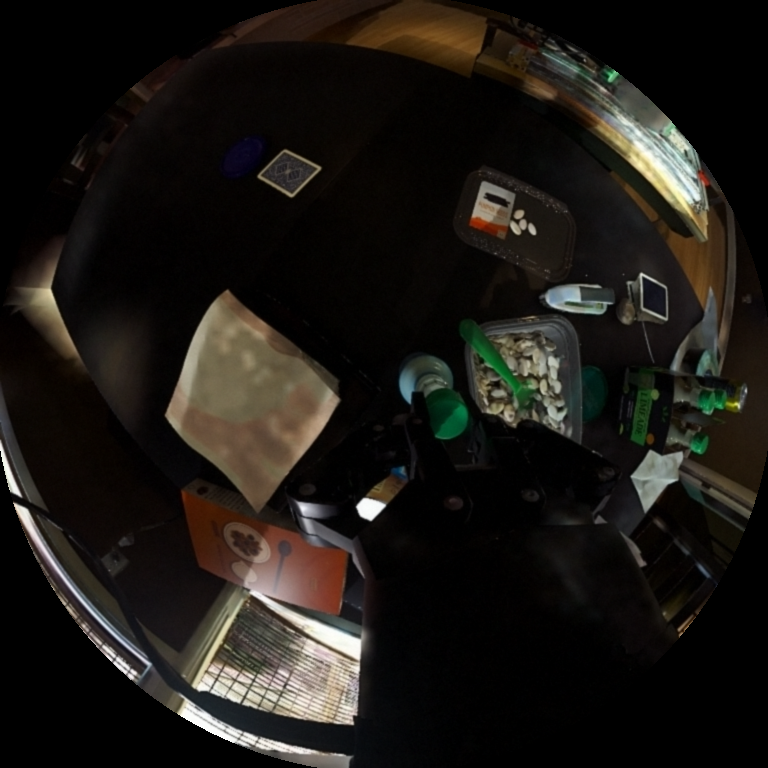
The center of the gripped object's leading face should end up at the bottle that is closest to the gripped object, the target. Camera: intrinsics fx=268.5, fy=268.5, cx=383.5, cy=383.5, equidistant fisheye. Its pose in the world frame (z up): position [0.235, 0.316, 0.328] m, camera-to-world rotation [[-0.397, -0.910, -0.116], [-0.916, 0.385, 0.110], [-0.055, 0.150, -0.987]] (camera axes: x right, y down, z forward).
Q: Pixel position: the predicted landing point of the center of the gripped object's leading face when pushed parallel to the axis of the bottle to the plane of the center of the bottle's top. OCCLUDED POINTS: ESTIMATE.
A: (440, 404)
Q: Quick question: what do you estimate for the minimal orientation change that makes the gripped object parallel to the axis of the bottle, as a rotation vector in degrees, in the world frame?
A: [2, 8, 0]
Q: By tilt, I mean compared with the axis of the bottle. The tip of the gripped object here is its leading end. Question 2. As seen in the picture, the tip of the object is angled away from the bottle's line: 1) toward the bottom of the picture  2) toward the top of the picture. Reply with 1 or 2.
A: 2
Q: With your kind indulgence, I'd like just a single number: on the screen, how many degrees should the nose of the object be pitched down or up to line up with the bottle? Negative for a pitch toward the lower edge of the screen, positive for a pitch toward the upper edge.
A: -8.6°
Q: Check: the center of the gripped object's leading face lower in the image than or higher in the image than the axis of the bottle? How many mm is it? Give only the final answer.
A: 4.1 mm lower
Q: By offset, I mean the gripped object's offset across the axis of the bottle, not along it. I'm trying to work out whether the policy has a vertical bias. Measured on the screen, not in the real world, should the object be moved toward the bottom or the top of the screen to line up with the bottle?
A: Top
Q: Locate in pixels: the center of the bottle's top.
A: (437, 398)
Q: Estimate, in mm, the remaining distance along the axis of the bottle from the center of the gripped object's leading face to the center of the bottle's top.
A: Can't tell exactly from nearly end-on: about 0 to 17 mm. A side view would settle it.
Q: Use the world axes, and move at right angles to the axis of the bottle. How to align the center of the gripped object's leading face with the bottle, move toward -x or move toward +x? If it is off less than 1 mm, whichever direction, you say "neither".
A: +x
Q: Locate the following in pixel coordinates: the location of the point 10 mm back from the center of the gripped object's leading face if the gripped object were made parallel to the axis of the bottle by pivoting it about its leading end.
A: (445, 411)
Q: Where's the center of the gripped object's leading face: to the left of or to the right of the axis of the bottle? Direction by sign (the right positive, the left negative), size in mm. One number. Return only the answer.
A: 2.5
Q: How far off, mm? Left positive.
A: -2.5 mm
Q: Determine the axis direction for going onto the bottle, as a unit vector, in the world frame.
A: [0.00, 0.00, -1.00]
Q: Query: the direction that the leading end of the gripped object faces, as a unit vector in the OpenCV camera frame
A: [0.03, -0.30, 0.95]
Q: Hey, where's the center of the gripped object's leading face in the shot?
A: (442, 407)
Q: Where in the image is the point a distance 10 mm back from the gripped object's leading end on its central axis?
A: (445, 413)
